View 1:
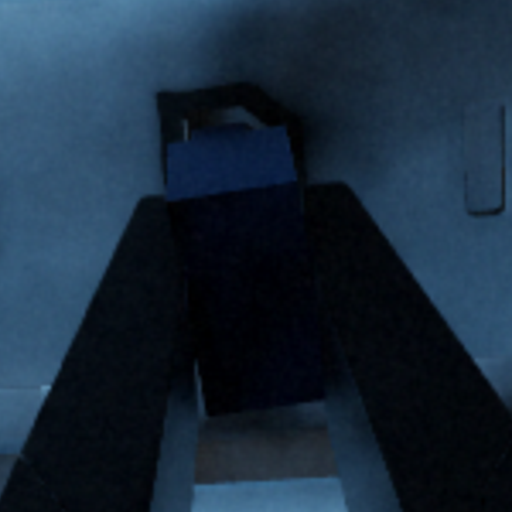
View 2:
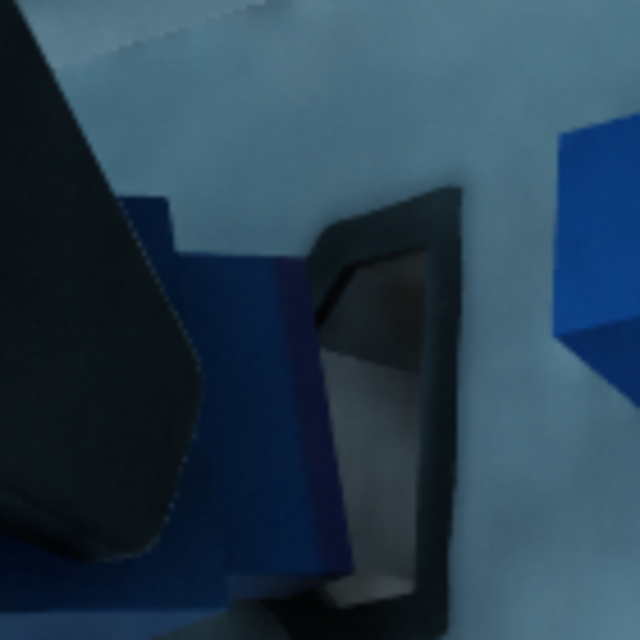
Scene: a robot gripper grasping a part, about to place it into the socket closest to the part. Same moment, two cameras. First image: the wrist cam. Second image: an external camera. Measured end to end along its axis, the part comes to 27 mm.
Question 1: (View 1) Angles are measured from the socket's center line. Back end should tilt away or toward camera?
away

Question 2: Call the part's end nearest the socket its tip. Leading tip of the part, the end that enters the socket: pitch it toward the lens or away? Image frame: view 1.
Toward the lens

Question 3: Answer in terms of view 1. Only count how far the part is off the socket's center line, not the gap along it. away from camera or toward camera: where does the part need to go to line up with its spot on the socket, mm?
away from camera, 1.0 mm

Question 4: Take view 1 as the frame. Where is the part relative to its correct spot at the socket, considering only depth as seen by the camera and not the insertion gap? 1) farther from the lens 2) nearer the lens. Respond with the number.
2

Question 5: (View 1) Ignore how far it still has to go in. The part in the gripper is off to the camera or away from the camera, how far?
To the camera, 1.0 mm.
